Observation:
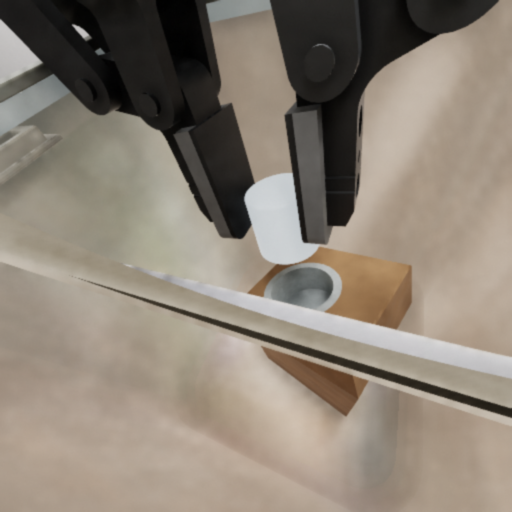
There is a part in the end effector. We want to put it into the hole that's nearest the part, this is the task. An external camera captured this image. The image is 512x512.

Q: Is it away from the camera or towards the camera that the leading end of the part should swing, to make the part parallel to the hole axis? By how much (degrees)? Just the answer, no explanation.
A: 6.6° towards

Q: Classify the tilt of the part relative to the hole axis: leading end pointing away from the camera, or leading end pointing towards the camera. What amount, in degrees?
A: 6.6° away

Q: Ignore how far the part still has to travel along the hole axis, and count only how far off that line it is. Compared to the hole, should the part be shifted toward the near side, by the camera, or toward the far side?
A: Toward the near side, 2 mm.

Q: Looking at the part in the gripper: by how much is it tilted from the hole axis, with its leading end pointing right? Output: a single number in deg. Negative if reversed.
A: -5.0

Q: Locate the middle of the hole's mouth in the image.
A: (301, 288)

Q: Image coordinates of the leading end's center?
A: (289, 243)

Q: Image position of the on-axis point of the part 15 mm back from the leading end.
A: (282, 211)

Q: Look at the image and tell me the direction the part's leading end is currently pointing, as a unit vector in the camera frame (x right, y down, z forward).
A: [0.24, 0.73, 0.64]

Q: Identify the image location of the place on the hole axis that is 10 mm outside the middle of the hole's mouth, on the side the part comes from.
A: (295, 270)

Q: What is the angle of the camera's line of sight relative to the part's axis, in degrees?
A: 51.3

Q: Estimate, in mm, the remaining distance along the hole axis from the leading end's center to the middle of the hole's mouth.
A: 22 mm

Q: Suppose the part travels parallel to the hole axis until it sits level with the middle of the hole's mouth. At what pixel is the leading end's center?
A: (302, 284)

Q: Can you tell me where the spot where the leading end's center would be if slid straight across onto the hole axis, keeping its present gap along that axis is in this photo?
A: (287, 247)

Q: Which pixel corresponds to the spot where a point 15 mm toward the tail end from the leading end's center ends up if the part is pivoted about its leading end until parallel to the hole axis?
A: (278, 210)
